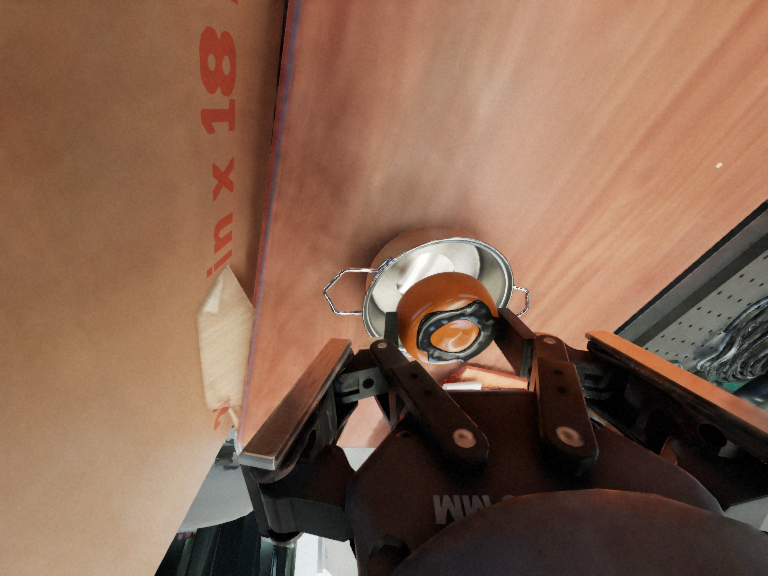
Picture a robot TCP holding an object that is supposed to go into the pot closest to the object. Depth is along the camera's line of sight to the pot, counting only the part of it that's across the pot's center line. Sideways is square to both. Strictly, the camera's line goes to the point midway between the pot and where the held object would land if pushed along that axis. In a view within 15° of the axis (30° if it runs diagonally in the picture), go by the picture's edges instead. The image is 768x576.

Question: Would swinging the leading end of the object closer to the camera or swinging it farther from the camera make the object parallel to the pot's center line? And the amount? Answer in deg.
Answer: closer, 1°
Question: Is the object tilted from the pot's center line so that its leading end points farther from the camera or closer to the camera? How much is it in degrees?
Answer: farther, 1°
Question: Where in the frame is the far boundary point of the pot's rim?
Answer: [457, 348]
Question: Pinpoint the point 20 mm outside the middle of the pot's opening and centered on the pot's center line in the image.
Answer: [449, 330]
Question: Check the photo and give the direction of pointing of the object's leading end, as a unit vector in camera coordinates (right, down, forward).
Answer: [-0.15, -0.60, 0.79]
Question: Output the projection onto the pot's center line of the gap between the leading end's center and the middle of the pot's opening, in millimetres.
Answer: 0.3 mm
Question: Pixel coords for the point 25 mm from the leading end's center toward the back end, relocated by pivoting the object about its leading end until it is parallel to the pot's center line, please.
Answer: [452, 336]
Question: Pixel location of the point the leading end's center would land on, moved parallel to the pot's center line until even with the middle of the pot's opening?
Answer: [439, 307]
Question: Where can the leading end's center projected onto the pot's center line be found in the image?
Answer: [438, 307]
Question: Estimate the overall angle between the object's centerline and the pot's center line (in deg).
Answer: 1°
